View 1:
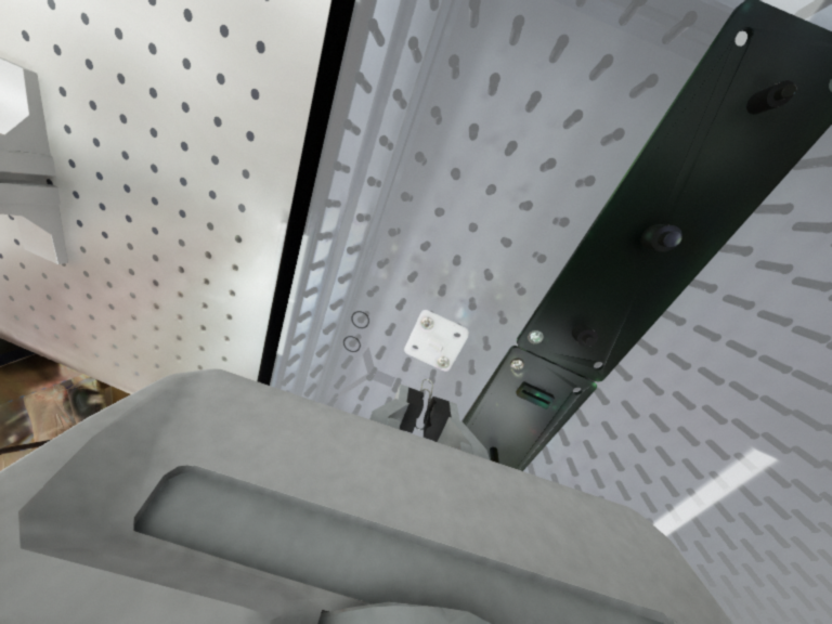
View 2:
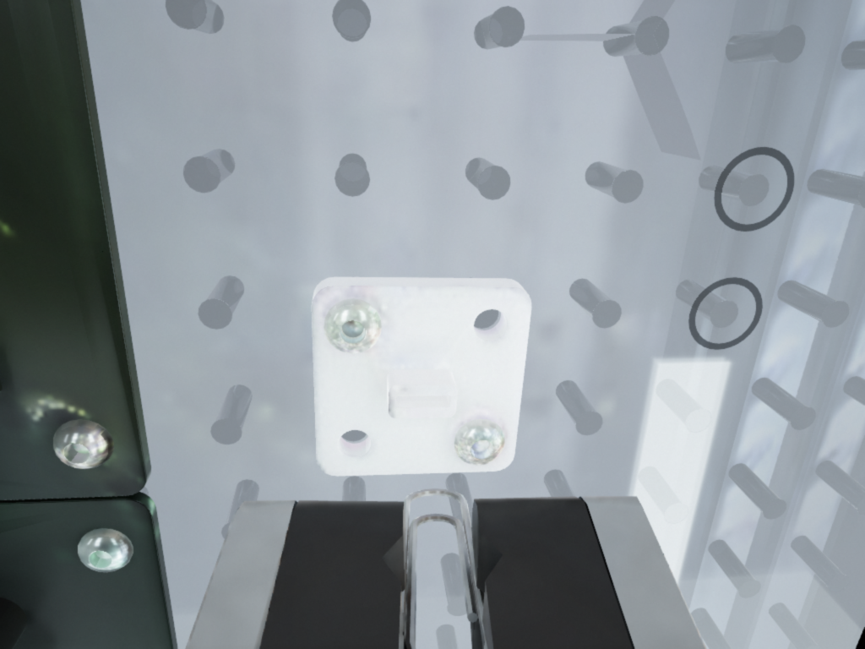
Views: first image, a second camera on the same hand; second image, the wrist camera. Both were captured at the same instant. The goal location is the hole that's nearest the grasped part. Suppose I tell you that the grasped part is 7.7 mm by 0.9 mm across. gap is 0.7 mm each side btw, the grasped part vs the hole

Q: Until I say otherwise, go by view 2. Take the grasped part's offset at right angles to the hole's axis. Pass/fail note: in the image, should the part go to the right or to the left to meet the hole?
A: To the right
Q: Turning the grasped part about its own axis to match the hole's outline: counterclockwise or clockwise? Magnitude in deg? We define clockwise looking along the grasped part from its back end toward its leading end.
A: 2° clockwise
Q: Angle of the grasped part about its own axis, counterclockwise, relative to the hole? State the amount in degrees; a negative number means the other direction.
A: 2
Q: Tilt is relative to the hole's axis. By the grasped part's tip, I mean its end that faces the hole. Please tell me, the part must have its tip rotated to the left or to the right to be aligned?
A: To the left.
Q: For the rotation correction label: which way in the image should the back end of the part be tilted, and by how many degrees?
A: Right, 3°
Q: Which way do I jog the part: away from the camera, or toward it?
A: away
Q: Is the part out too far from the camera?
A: No
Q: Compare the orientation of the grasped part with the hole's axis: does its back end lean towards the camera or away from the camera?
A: Towards
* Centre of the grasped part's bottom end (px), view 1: (428, 379)
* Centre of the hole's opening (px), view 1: (434, 346)
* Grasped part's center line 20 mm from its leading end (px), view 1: (423, 406)
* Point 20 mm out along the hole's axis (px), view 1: (431, 360)
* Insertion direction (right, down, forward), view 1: [0.18, -0.35, 0.92]
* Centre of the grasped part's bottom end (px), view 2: (434, 490)
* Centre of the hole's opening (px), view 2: (423, 401)
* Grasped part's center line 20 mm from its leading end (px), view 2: (438, 570)
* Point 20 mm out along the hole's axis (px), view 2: (436, 467)
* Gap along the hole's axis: 33.0 mm
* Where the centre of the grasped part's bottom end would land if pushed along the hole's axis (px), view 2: (412, 373)
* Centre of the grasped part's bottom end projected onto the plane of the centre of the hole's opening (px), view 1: (434, 353)
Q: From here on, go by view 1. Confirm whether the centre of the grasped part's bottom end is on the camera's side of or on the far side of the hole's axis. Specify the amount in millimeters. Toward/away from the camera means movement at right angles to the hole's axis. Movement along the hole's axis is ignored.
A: 6.1 mm to the far side
